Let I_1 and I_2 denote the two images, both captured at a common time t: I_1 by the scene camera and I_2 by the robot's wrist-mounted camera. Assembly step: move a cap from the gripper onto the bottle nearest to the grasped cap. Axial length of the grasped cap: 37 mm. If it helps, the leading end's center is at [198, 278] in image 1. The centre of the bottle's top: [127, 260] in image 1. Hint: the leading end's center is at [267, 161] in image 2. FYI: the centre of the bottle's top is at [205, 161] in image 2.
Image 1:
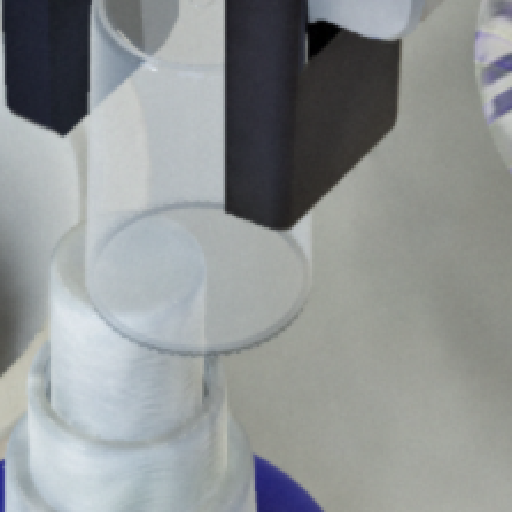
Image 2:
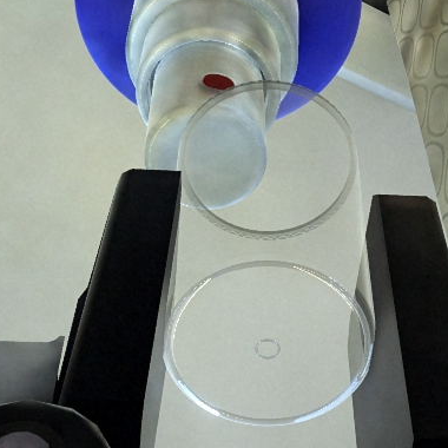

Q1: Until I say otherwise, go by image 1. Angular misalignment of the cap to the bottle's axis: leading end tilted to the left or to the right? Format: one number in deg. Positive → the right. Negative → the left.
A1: 0
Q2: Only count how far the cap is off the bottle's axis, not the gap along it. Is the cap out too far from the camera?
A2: No
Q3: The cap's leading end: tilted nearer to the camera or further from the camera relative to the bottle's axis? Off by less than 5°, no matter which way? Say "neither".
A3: neither
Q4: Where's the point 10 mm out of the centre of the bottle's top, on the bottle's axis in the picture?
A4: [126, 190]
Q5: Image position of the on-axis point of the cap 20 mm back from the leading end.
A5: [200, 131]
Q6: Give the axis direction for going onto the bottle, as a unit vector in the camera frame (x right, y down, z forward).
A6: [-0.04, 0.73, 0.69]
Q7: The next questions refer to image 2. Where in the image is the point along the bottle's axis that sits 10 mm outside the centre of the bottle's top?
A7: [201, 203]
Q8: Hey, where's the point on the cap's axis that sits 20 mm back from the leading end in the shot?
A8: [267, 249]
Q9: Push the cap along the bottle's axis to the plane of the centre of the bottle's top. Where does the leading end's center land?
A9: [267, 157]
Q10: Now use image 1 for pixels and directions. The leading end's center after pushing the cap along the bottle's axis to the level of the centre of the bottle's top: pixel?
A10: [198, 284]
